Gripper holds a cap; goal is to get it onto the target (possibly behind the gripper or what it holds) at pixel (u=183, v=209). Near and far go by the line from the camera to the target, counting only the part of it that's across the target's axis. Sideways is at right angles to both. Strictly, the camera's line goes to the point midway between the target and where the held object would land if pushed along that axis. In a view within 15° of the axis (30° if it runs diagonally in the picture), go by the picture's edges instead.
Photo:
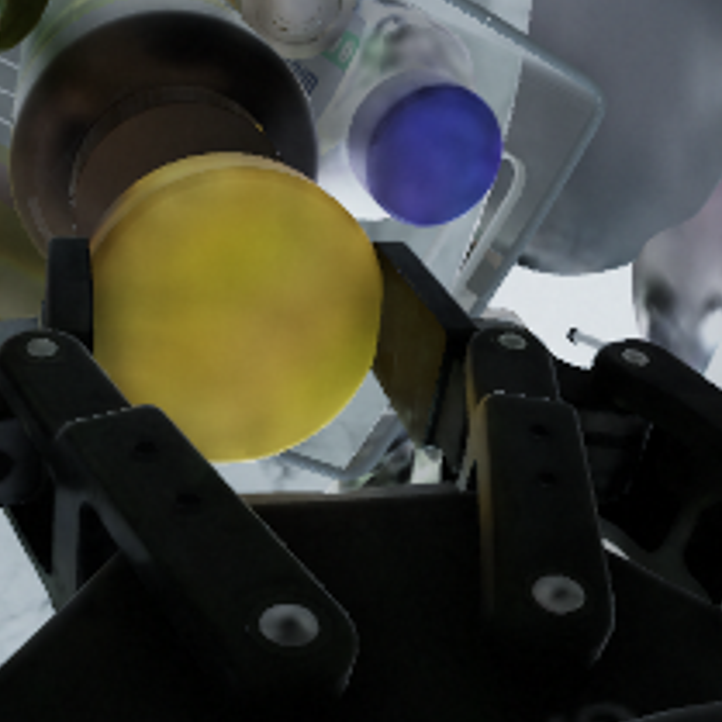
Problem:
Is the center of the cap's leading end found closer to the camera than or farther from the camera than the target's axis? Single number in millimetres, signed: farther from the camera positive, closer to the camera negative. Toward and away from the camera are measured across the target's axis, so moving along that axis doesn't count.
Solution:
3

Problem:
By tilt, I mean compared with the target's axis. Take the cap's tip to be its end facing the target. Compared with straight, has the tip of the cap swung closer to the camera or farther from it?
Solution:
farther

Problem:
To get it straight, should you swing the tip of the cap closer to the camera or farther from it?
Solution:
closer

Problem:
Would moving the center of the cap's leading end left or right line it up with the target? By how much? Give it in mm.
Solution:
1 mm left
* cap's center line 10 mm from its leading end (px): [231, 317]
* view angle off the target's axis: 23 deg
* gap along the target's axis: 38 mm
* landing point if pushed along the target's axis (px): [191, 221]
